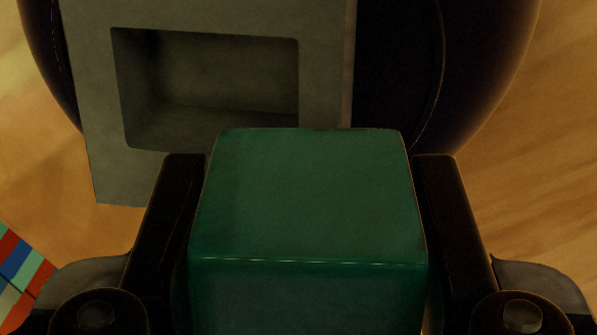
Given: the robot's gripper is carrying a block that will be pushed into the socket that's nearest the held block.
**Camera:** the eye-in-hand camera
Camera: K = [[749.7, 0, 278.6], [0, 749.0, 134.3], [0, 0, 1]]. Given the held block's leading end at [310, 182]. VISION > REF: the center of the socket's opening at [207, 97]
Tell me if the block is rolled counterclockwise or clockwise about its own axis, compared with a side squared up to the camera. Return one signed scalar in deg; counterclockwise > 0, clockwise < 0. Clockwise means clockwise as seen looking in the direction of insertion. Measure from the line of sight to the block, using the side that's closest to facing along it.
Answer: +1
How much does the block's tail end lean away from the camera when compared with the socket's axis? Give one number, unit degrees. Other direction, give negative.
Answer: -2
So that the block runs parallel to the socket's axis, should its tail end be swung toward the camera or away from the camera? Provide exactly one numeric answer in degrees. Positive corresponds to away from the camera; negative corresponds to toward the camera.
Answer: +2
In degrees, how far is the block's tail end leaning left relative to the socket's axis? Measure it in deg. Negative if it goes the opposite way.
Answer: -6
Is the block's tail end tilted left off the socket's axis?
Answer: No
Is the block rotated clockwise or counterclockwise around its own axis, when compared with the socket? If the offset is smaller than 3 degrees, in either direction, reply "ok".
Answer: ok
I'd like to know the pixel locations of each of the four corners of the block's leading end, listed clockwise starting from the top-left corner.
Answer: [216, 123], [406, 126], [395, 235], [224, 231]
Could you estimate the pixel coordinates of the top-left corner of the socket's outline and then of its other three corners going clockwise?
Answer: [108, 25], [299, 38], [298, 164], [127, 149]
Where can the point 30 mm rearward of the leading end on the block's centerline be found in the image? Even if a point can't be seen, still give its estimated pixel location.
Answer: [306, 304]
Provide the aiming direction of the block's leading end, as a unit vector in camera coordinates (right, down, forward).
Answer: [0.05, -0.56, 0.83]
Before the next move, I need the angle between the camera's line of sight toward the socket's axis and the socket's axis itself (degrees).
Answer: 35 degrees
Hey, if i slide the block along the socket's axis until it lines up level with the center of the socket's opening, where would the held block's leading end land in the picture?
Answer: [324, 114]
